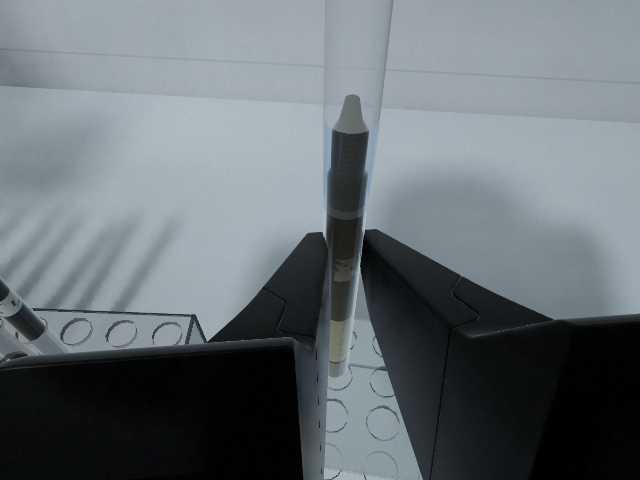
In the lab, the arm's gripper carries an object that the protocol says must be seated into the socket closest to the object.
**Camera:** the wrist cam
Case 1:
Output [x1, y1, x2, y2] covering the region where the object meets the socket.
[280, 310, 390, 420]
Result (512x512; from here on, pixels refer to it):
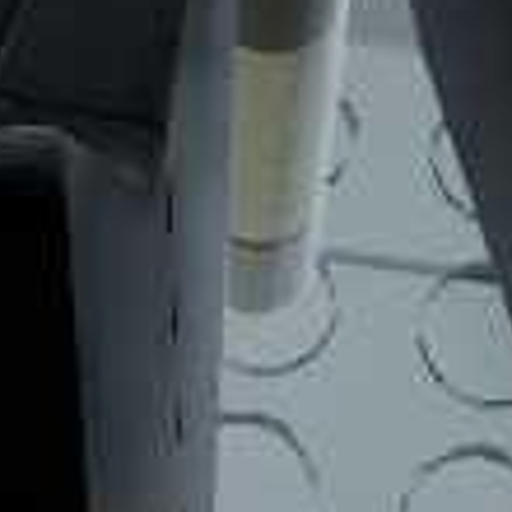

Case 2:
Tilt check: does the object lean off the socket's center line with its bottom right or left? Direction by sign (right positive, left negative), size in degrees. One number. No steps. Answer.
-1

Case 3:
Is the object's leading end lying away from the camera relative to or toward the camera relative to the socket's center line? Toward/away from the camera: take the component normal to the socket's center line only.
toward

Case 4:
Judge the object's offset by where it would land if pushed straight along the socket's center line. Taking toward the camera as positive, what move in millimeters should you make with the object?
-1.6 mm

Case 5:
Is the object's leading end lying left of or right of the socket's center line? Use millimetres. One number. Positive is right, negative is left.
-0.8

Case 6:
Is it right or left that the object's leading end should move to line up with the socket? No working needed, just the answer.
right

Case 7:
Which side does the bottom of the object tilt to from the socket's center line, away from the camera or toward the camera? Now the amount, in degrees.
0°
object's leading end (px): (255, 262)
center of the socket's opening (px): (264, 299)
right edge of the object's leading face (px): (317, 265)
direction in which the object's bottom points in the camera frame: [0.00, 0.63, 0.78]

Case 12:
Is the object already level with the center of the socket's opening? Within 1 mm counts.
no
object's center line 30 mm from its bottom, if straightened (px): (261, 80)
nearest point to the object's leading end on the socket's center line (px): (266, 243)
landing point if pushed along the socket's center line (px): (254, 318)
